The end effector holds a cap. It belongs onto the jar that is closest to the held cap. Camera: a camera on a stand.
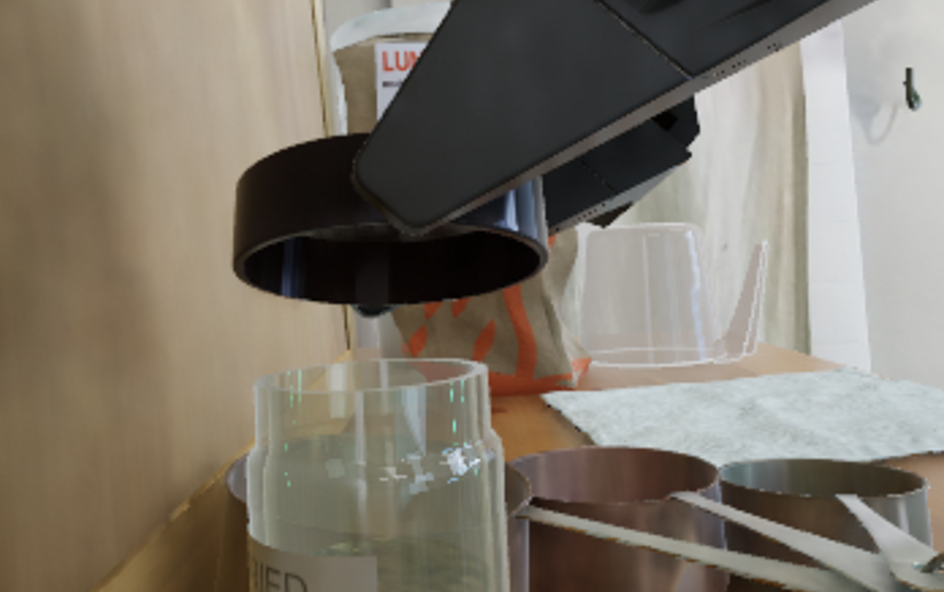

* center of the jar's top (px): [371, 373]
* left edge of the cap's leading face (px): [233, 275]
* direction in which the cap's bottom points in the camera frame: [0.04, 0.94, -0.35]

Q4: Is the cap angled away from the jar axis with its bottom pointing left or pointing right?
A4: left

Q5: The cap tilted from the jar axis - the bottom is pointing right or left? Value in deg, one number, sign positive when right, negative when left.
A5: -2

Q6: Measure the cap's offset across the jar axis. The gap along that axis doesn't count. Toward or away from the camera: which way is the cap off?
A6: Toward the camera

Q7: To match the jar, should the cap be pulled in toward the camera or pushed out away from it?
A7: Pushed out

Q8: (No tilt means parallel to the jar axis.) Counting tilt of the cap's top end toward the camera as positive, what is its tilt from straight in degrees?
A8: -16°

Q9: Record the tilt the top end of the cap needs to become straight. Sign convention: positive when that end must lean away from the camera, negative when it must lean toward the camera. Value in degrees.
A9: -16°
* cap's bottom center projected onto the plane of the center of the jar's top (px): [398, 392]
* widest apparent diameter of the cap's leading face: 317 px
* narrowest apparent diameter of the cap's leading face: 85 px
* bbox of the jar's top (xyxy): [254, 358, 488, 393]
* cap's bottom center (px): [392, 270]
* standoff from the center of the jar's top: 16.8 mm
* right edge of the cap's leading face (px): [547, 266]
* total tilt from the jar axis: 16°
